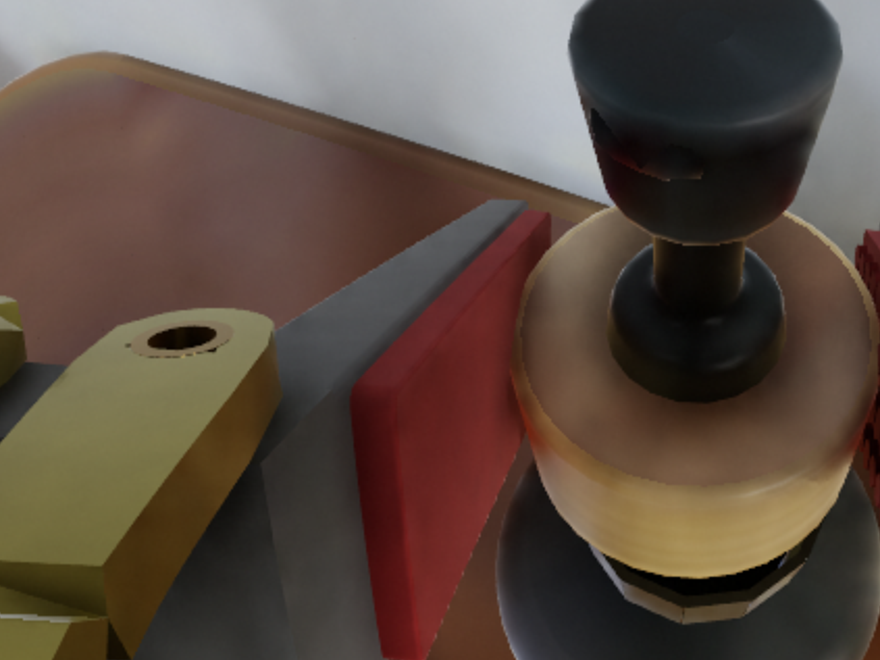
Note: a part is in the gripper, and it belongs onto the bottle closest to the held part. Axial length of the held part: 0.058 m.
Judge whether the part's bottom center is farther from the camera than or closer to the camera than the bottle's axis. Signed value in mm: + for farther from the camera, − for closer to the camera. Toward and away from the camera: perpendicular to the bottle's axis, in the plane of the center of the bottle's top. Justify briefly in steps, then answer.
Bottom at (692, 431), bottle at (703, 480)
Gap along the axis ≈ 6.4 mm
Pushed straight on, it lands at (691, 447)
Its miss has a component of 31.4 px farther from the camera
Scale that way ≈ 7.77 px/mm
Offset = 31.4 / 7.77 = 4.0 mm
Answer: 4.0
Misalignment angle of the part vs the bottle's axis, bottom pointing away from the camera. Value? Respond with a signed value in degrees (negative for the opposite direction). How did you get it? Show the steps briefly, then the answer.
If it were straight, the part would be seen about 18° from end-on
It's seen about 28° from end-on
Its tail end leans 28 - 18 = 10° farther from the camera, so its bottom points closer to the camera
Answer: -10
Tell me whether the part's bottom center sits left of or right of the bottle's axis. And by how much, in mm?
2.0 mm left
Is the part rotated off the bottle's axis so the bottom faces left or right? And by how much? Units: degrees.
2° right
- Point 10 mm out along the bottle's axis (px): (706, 457)
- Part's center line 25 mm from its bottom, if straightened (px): (700, 348)
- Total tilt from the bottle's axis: 10°
